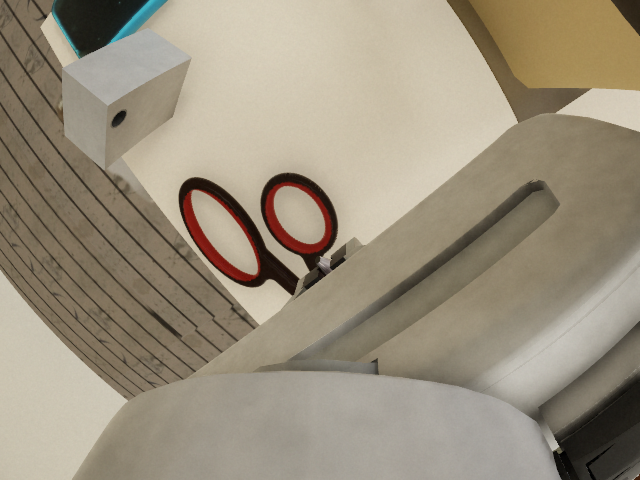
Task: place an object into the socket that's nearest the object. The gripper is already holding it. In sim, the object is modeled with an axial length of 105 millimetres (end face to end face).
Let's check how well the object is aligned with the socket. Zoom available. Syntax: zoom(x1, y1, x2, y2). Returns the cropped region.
zoom(70, 50, 390, 370)
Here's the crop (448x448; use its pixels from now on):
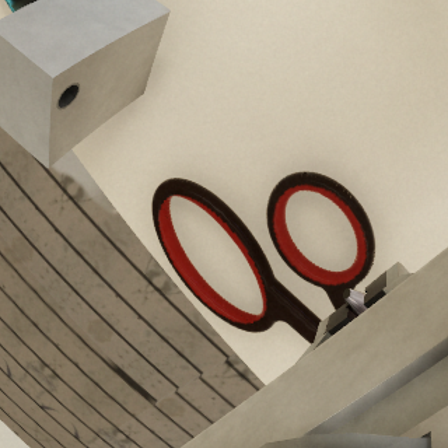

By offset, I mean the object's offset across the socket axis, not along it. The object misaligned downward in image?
No

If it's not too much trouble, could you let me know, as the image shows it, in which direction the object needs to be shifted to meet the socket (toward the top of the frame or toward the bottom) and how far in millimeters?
Toward the bottom of the frame, 4.4 mm

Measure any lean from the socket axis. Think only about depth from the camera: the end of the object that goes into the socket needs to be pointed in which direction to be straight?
Away from the camera

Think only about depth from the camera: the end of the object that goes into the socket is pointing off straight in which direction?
Toward the camera

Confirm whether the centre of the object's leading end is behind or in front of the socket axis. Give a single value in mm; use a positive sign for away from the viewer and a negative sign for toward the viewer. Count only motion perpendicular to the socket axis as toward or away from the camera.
-2.8

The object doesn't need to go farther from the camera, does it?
Yes, it does.
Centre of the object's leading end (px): [346, 293]
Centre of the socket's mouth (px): [68, 96]
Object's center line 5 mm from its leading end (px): [355, 299]
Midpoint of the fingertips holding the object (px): [374, 305]
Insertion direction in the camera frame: [-0.78, -0.60, -0.20]
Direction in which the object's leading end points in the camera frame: [-0.60, -0.44, -0.66]
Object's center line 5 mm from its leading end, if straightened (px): [358, 302]
